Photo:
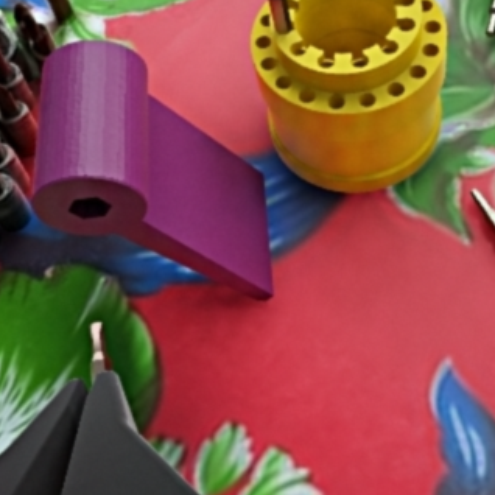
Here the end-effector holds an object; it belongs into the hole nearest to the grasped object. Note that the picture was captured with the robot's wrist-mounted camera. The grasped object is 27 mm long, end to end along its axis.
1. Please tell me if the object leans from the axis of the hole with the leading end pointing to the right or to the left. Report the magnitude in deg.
8° left
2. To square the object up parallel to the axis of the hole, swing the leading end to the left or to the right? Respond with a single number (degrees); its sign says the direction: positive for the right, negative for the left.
8
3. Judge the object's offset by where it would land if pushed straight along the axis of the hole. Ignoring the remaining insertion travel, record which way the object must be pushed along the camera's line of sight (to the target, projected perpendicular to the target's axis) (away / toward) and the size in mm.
Away, 3.4 mm
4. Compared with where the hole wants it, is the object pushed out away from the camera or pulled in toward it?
Pulled in
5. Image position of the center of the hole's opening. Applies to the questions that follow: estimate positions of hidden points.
(89, 208)
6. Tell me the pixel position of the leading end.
(95, 323)
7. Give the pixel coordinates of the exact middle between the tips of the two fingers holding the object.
(100, 402)
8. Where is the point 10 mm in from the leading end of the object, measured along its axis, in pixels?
(101, 368)
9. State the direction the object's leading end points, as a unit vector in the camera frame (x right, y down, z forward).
[-0.14, -0.74, 0.66]
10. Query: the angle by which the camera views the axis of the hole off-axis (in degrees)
60
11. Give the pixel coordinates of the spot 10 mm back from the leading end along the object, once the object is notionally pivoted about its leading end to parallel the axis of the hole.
(94, 370)
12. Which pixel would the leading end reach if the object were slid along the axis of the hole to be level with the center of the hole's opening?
(100, 200)
